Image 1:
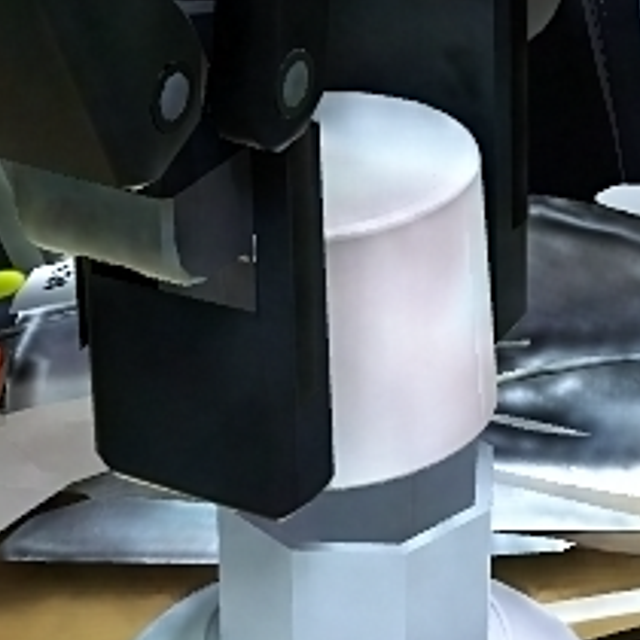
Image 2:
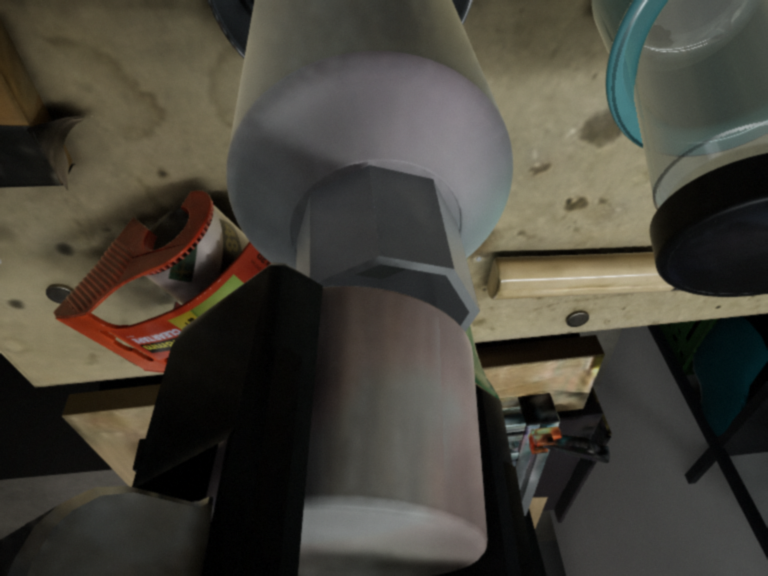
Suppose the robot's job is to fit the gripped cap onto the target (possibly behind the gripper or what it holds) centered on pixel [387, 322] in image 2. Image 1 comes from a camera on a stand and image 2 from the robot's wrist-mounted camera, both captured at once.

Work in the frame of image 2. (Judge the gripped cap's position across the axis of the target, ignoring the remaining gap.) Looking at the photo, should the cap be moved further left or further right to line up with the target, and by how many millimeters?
Further right, 4.8 mm
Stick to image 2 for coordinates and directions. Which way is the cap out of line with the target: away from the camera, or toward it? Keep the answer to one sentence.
It is out of line away from the camera.
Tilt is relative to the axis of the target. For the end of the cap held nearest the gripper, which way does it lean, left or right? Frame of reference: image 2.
left
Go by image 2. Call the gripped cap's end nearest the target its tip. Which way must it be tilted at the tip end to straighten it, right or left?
left
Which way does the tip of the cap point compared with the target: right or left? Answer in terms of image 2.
Right
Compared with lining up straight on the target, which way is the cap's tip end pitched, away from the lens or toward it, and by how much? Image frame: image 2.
Toward the lens, 2°
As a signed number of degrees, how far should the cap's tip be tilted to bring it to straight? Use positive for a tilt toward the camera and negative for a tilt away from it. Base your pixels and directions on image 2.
-2°
